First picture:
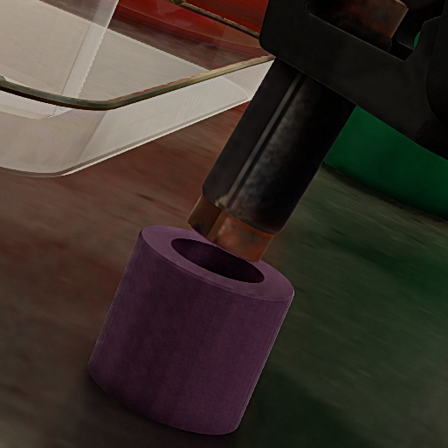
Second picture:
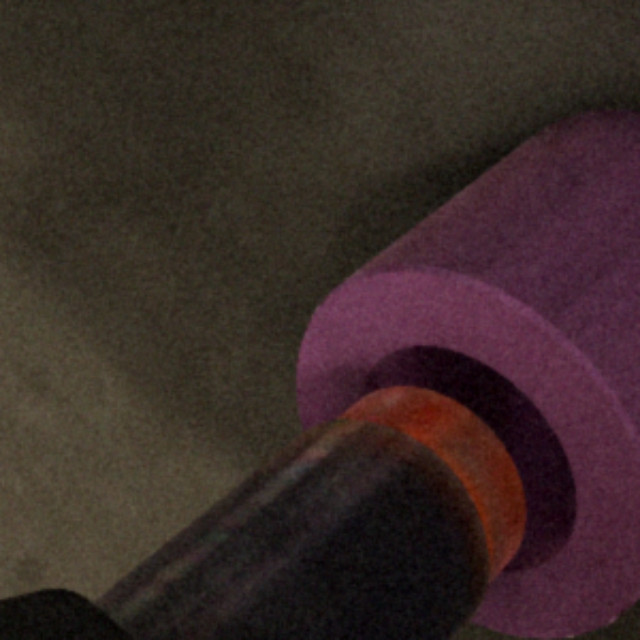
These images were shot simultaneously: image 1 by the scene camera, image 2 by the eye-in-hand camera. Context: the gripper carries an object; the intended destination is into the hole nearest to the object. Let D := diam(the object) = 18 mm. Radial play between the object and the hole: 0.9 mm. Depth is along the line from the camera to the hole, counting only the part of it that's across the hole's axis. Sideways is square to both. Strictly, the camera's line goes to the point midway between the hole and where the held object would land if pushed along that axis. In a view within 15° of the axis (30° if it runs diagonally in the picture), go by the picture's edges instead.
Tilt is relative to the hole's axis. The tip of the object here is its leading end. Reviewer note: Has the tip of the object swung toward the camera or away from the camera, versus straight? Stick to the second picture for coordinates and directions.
The tip has swung 9° away from the camera.
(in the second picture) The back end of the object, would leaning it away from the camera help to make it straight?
Yes
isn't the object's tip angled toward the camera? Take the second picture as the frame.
no
